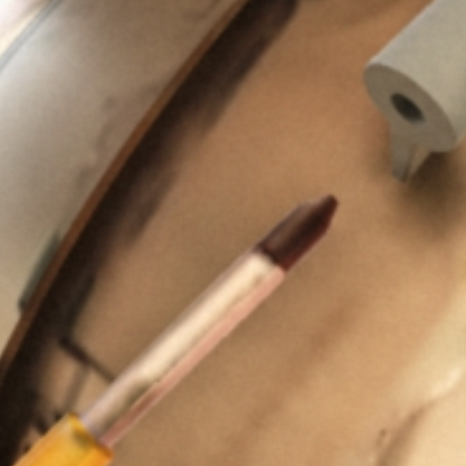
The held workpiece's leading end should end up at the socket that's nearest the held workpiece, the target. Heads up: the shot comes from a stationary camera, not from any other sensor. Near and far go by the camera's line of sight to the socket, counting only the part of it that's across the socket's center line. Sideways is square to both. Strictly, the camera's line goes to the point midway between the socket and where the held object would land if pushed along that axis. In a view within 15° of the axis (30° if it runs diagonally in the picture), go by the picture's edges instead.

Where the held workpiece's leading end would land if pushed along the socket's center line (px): [407, 117]
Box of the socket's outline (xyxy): [390, 93, 425, 126]
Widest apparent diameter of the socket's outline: 44 px
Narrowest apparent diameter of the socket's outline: 18 px

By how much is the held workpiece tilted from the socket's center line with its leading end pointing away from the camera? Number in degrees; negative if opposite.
9

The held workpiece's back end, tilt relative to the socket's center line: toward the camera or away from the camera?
Toward
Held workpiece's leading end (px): [333, 199]

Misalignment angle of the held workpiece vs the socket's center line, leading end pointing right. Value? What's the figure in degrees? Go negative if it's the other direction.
4

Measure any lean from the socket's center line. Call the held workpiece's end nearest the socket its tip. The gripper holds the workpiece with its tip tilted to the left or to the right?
The tip is tilted to the right.
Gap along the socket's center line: 17 mm
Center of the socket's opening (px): [407, 109]

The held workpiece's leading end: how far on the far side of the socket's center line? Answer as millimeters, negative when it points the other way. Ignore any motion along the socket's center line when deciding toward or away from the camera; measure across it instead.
2

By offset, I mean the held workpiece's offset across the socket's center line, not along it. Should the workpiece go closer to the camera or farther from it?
Closer
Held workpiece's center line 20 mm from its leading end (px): [234, 294]
